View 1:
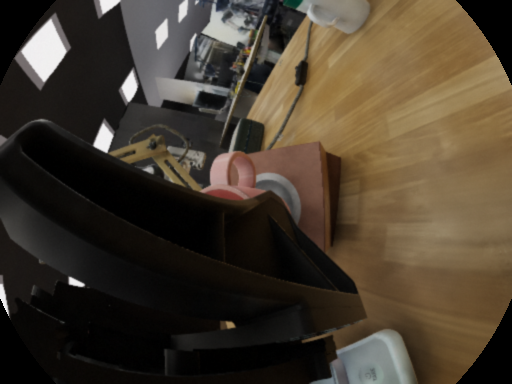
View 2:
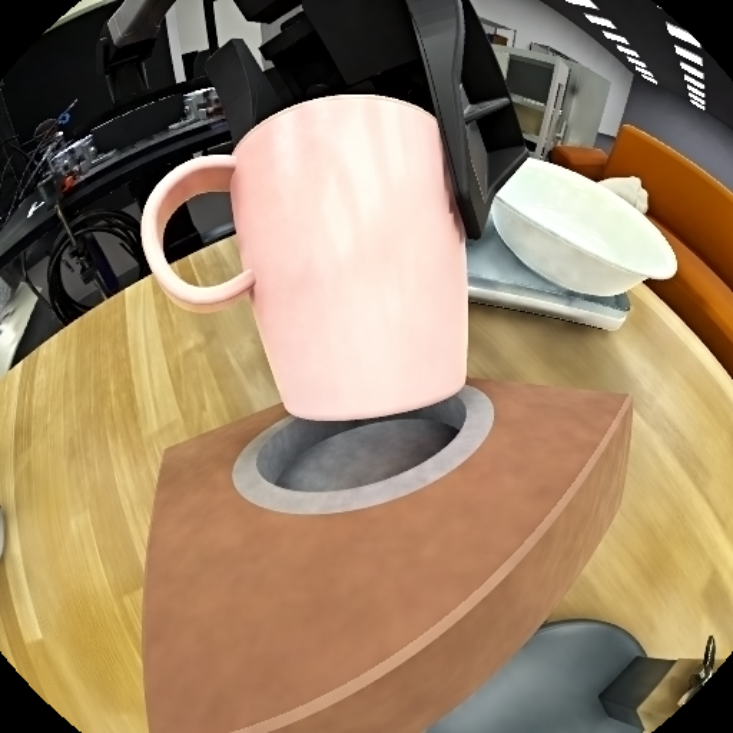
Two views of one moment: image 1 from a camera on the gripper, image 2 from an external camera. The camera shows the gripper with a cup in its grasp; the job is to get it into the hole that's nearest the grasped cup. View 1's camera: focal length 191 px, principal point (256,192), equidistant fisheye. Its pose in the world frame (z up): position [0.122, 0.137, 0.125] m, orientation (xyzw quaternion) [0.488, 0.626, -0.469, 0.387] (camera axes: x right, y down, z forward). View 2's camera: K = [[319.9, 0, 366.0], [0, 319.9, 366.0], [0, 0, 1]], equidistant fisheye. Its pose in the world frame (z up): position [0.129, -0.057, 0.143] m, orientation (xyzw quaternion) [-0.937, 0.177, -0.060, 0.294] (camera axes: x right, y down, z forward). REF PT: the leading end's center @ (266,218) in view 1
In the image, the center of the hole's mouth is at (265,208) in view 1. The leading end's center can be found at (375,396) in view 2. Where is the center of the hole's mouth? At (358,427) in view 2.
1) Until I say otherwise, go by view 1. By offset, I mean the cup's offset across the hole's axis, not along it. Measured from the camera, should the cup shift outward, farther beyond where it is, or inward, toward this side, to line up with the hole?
Outward

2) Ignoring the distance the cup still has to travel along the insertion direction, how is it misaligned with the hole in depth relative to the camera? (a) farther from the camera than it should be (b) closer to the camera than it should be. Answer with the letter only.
b

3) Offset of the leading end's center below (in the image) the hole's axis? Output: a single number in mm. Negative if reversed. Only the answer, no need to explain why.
8.7

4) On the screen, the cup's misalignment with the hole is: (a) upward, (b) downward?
(b) downward

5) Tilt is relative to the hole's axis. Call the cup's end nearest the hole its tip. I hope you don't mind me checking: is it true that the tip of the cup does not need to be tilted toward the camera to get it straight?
No

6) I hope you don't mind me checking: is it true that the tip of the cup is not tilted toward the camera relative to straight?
Yes

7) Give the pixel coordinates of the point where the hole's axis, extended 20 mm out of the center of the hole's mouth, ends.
(254,208)

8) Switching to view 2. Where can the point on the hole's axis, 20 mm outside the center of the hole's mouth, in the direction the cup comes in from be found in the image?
(336,351)

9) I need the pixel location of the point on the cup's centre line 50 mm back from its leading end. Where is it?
(347,213)

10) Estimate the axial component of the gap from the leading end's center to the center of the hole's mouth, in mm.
4.7 mm

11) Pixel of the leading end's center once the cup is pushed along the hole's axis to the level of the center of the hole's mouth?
(379,411)

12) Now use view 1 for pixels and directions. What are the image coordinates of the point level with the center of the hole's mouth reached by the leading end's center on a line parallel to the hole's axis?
(268,218)

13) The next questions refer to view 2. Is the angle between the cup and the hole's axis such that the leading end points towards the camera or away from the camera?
Towards
